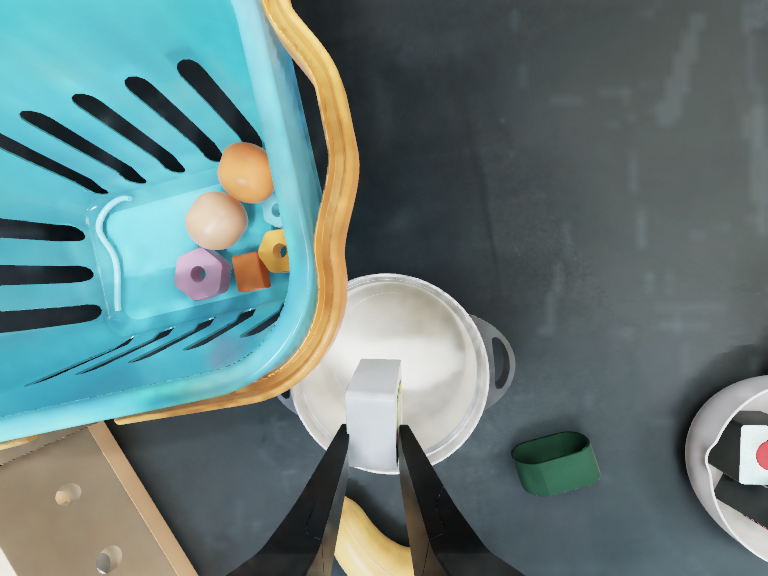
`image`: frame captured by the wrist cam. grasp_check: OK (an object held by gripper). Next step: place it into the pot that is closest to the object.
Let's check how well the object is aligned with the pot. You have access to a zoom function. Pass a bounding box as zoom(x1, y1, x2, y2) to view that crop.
zoom(190, 156, 610, 576)
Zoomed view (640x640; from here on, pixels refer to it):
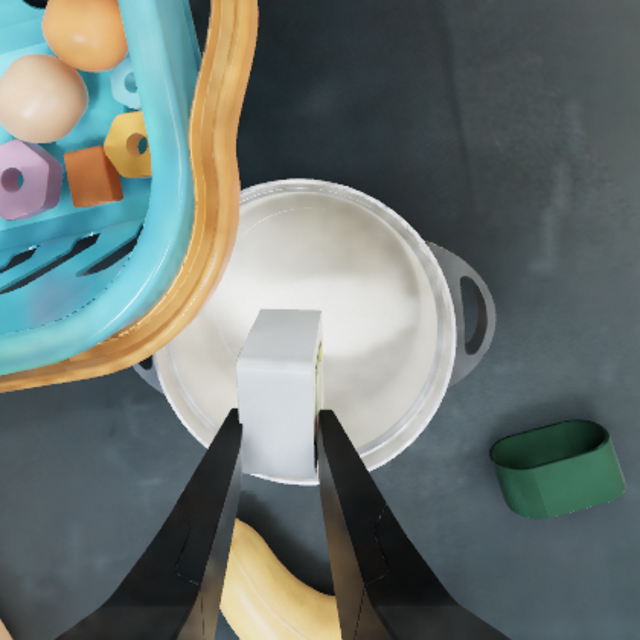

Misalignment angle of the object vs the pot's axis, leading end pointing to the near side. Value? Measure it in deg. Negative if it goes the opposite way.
11

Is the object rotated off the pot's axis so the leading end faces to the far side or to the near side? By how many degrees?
near side, 11°

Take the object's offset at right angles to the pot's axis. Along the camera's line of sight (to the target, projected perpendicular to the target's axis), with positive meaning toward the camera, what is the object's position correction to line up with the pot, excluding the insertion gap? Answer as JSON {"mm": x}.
{"mm": 5}

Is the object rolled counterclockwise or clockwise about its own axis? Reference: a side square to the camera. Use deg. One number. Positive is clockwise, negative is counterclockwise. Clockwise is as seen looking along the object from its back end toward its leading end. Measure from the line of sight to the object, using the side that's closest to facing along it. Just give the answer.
-15

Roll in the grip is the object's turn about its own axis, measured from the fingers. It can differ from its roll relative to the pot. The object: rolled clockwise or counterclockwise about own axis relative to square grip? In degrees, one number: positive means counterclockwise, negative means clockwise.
4

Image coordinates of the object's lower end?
(293, 355)

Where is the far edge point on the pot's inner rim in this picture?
(258, 473)

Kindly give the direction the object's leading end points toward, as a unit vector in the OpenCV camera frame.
[0.13, -0.21, 0.97]

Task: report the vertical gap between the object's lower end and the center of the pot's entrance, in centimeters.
1.0 cm

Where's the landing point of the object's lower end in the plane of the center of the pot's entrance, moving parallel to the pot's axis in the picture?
(295, 346)
